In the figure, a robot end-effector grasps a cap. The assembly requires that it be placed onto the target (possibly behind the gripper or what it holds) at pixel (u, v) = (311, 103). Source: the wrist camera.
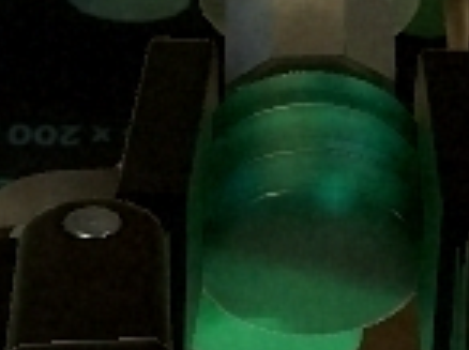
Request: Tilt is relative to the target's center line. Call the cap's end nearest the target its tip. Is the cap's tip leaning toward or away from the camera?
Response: It's leaning away from the camera.

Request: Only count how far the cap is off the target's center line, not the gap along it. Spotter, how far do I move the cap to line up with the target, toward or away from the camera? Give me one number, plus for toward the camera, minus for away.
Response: +2 mm
